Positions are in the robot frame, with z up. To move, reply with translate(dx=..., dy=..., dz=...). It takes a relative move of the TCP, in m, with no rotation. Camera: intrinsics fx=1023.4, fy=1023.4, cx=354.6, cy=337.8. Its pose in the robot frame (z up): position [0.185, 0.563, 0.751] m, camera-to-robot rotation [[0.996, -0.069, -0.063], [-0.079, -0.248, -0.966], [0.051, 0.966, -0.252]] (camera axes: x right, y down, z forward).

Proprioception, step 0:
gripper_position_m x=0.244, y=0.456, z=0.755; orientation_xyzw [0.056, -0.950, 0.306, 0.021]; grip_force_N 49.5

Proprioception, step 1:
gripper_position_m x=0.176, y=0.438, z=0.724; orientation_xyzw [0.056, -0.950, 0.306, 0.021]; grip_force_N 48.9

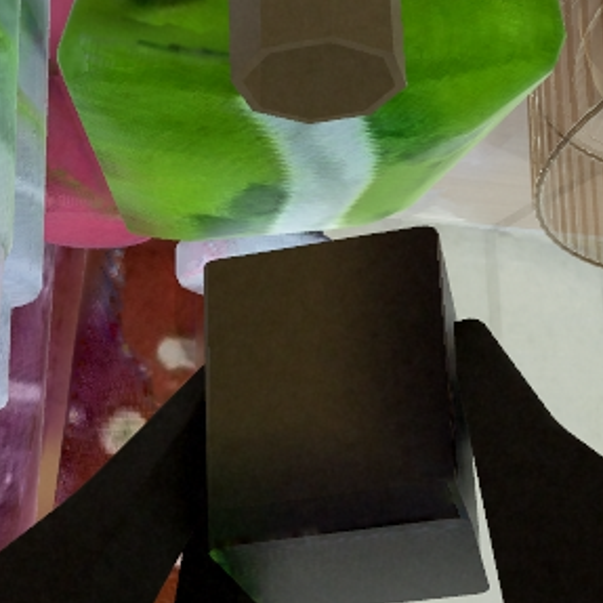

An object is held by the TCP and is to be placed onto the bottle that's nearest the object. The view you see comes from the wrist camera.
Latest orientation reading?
[0.056, -0.950, 0.306, 0.021]
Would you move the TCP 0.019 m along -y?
translate(dx=0.000, dy=-0.019, dz=0.000)
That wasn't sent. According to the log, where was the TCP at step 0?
x=0.244, y=0.456, z=0.755
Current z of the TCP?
0.724 m
